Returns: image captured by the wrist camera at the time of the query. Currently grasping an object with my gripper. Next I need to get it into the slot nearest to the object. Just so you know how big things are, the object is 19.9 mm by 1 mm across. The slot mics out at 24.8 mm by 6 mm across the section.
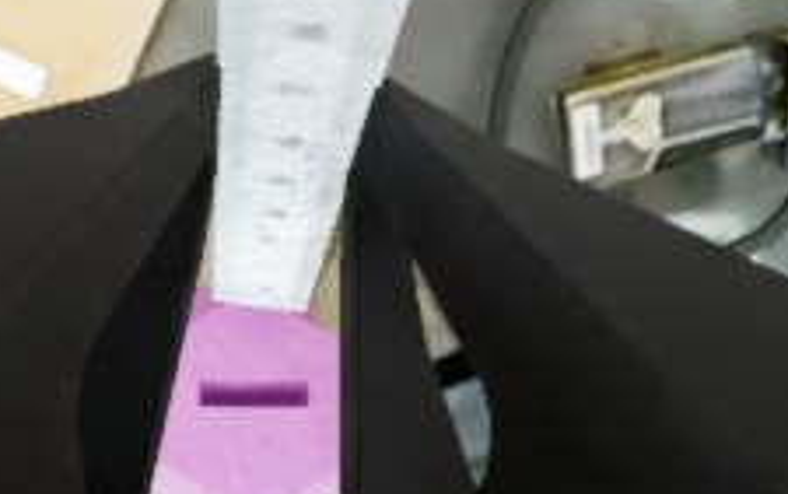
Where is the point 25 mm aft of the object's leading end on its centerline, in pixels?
[267, 254]
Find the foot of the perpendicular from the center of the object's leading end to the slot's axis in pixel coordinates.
[263, 347]
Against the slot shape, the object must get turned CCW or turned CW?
CCW
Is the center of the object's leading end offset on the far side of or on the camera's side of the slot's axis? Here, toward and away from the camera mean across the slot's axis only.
far side
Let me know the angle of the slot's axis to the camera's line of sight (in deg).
24
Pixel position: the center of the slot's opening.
[253, 394]
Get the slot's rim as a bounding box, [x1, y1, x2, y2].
[198, 381, 309, 407]
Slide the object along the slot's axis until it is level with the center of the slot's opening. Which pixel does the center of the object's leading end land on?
[249, 354]
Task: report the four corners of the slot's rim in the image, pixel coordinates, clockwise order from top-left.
[198, 381], [307, 382], [309, 407], [198, 406]
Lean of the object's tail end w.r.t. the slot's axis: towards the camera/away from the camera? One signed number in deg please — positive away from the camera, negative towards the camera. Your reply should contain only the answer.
-10
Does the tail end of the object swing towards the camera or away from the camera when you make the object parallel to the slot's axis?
away
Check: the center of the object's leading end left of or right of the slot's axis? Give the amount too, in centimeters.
0.3 cm left
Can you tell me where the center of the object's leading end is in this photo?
[257, 305]
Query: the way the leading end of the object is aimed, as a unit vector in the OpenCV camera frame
[-0.06, 0.49, 0.87]
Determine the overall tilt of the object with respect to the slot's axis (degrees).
10
